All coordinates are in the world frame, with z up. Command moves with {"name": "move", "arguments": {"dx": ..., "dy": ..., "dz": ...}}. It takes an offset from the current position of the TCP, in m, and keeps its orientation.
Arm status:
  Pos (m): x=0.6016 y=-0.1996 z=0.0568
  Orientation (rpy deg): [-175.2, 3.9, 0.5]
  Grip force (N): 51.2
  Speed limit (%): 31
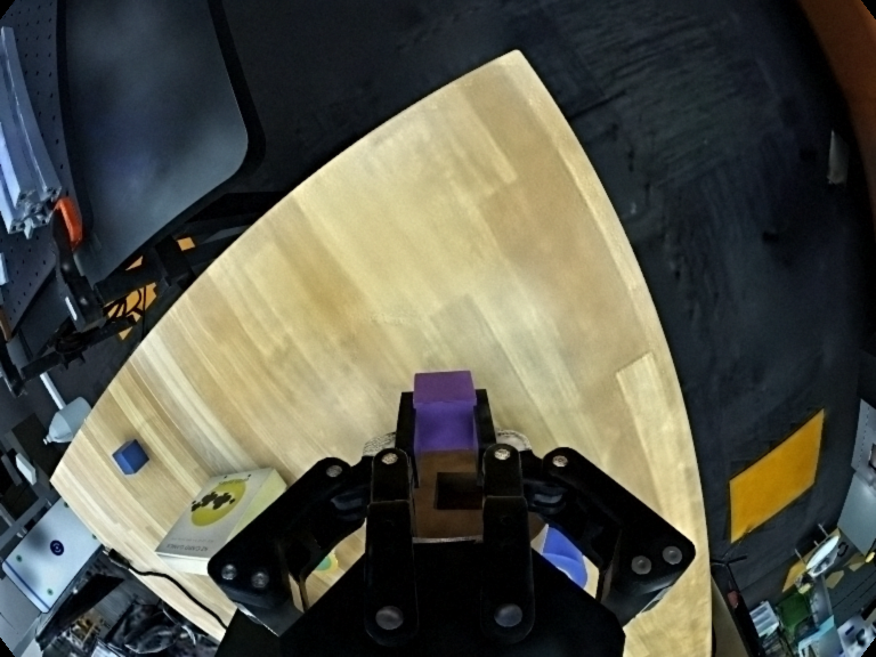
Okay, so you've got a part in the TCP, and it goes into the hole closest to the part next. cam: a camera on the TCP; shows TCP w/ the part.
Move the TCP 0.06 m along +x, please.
{"name": "move", "arguments": {"dx": 0.0600, "dy": 0.0000, "dz": 0.0000}}

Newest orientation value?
[-175.2, 3.9, 0.5]
